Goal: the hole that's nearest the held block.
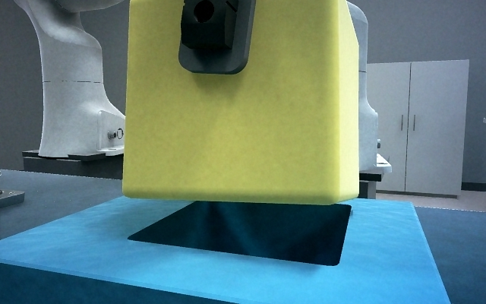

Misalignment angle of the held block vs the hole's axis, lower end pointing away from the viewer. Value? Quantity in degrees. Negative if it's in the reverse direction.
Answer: -12
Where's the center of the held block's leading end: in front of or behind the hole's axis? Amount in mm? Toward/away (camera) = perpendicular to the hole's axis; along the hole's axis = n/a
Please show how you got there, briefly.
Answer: Lower end at (255, 198), hole at (255, 219)
Gap along the axis ≈ 9.9 mm
Pushed straight in, it lands at (255, 224)
Its miss has a component of 4.5 px toward the viewer
Scale that way ≈ 0.77 px/mm
Offset = 4.5 / 0.77 = 5.8 mm
Answer: In front, 5.8 mm
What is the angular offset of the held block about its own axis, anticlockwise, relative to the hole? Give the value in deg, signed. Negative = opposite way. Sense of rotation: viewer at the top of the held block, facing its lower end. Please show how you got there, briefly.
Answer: Across its lower end, its midline runs from (176, 196) to (350, 201)
Matched to the hole, that would run from (174, 196) to (350, 201)
So it's rolled about 3° clockwise
Answer: -3
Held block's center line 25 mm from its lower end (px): (256, 133)
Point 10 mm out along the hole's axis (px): (255, 194)
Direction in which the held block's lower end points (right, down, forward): [-0.02, 1.00, -0.09]
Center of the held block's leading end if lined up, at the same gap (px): (255, 195)
